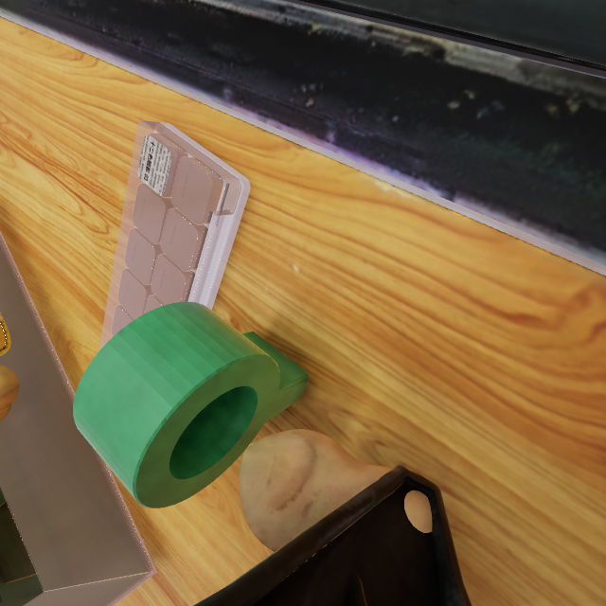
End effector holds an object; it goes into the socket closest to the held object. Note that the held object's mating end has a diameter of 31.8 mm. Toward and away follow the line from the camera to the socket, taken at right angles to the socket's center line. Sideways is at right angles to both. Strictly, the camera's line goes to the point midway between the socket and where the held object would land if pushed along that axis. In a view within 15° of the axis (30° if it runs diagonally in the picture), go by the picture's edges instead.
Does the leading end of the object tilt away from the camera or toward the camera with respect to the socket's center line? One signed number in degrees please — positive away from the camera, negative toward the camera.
-7

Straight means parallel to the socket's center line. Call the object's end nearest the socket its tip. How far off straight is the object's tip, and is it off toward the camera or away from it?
7°, toward the camera

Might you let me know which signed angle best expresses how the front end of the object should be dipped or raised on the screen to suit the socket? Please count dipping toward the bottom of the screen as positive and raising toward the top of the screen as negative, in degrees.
-6°

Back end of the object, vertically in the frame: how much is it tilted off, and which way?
6°, up

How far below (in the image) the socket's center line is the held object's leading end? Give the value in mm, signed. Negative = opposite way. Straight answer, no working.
-2.2
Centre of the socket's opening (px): [216, 432]
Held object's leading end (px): [246, 450]
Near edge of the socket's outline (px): [197, 414]
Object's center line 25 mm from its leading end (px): [320, 505]
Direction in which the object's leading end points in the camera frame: [-0.82, -0.49, 0.30]
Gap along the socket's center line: 10.6 mm
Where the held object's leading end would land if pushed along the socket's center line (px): [221, 426]
